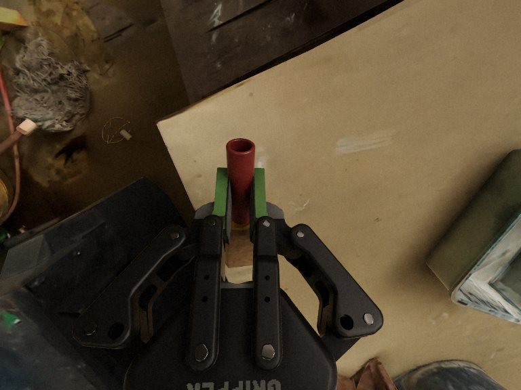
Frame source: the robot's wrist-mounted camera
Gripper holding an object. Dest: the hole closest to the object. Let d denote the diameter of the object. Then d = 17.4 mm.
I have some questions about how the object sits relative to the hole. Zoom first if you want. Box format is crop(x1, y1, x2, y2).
crop(200, 130, 330, 260)
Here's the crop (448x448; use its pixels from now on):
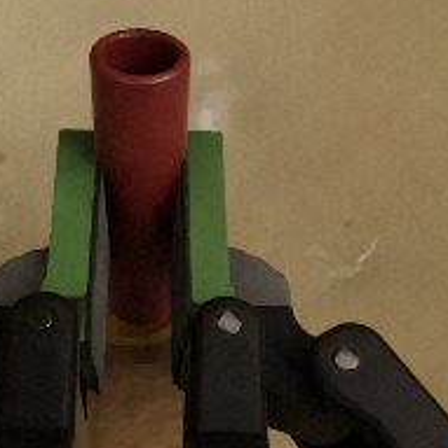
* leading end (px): (141, 297)
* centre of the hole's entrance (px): (134, 302)
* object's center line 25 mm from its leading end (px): (140, 221)
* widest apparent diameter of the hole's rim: 93 px
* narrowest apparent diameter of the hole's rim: 67 px
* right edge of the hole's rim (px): (180, 302)
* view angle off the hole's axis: 43.1°
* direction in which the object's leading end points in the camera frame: [-0.06, 0.71, 0.70]
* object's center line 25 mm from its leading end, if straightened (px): (142, 216)
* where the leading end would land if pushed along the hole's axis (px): (141, 303)
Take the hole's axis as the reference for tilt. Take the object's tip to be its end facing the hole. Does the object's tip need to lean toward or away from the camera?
It needs to lean toward the camera.
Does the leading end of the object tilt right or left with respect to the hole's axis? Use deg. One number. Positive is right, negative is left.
0.5
